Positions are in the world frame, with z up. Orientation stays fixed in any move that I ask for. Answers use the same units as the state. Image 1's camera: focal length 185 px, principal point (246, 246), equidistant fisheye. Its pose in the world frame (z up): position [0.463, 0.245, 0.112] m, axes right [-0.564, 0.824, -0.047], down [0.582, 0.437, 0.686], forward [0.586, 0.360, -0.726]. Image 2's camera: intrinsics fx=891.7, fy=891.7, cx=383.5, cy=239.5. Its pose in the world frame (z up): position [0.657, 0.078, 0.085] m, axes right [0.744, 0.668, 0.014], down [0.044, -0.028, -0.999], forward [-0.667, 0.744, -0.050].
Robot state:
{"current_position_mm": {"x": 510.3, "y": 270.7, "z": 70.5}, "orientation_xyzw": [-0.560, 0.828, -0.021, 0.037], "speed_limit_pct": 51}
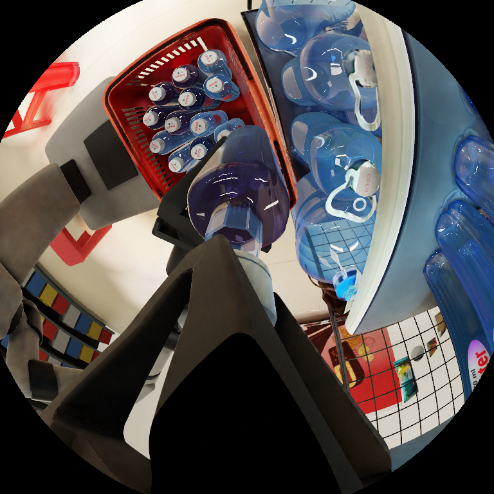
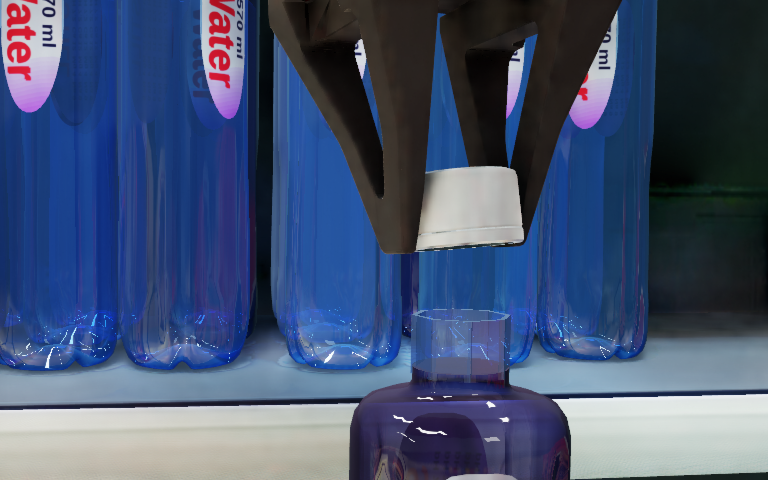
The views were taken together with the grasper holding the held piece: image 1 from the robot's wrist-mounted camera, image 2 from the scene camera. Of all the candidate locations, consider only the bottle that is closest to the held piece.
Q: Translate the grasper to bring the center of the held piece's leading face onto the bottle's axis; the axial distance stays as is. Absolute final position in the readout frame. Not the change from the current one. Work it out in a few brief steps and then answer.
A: Now at {"x": 510.3, "y": 270.7, "z": 70.5}
Move by {"x": 0.0, "y": -0.3, "z": 0.0}
x: 510.3 + 0.0 = 510.3
y: 270.7 - 0.3 = 270.4
z: 70.5 + 0.0 = 70.5
Answer: {"x": 510.3, "y": 270.4, "z": 70.5}
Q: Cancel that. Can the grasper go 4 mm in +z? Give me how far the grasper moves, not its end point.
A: {"x": 0.0, "y": 0.0, "z": 4.0}
